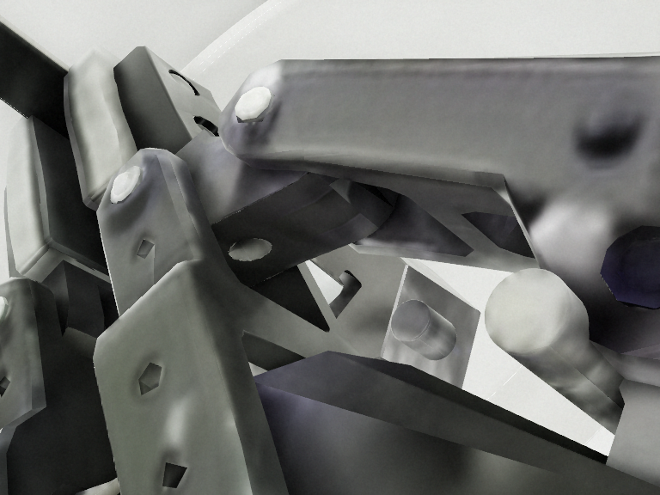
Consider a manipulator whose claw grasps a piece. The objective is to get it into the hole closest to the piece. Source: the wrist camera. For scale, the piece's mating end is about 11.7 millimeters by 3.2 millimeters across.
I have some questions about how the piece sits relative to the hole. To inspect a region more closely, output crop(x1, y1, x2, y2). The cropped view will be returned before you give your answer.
crop(240, 210, 410, 380)
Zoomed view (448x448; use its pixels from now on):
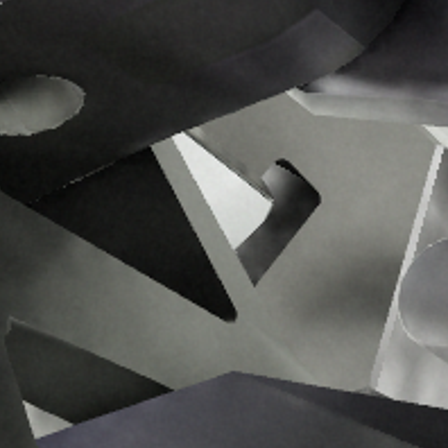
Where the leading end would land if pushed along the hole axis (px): (277, 263)
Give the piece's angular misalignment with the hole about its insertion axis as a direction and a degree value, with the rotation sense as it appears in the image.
clockwise 9 deg
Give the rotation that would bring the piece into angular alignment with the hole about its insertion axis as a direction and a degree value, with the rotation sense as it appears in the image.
anticlockwise 9 deg
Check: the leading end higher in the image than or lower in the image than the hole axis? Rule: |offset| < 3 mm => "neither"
neither
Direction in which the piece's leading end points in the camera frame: [0.61, 0.50, 0.61]
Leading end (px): (229, 237)
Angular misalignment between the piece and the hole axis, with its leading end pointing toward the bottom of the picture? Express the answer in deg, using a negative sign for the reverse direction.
7
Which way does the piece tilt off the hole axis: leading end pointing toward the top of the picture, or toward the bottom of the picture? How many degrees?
Down, 7°
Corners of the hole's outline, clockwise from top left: (280, 152), (324, 198), (212, 340), (173, 291)
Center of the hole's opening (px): (246, 245)
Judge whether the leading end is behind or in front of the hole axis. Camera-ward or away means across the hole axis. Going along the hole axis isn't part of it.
In front
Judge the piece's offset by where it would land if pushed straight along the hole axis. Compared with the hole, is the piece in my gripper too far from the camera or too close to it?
It's too close to the camera.
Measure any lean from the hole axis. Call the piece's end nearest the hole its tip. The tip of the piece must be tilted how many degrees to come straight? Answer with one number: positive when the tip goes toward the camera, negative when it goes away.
-3°
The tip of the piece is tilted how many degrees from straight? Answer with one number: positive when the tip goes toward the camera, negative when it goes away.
+3°
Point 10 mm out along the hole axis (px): (172, 206)
